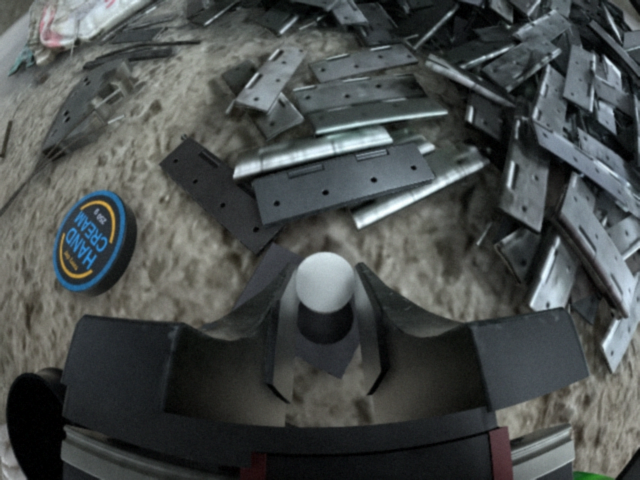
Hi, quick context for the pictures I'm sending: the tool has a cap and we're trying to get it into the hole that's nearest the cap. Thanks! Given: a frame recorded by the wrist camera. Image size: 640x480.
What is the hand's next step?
Tilt the cap's rear end 5° up in the image, pivoting on its leading end. Move the cap 0.0147 m down in the image. Then push it straight in.
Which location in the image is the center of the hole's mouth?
(324, 314)
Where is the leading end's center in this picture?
(325, 285)
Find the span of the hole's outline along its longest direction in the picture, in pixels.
61 px
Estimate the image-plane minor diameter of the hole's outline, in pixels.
59 px
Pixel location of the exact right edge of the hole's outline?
(354, 314)
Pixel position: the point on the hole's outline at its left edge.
(293, 314)
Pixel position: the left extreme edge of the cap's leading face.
(296, 285)
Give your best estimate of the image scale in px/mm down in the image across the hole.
1.8
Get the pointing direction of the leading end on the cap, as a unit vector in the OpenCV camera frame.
[0.03, 0.30, 0.95]
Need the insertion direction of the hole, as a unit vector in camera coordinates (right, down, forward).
[0.02, 0.38, 0.93]
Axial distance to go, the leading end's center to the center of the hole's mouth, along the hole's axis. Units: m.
Unclear from nearly end-on: roughly 0.0010 to 0.0180 m. A side view would settle it.
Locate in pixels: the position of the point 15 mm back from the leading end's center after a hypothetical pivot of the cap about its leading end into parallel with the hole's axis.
(324, 278)
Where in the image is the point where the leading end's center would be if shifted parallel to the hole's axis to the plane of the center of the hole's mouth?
(325, 288)
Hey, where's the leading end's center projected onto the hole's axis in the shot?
(324, 313)
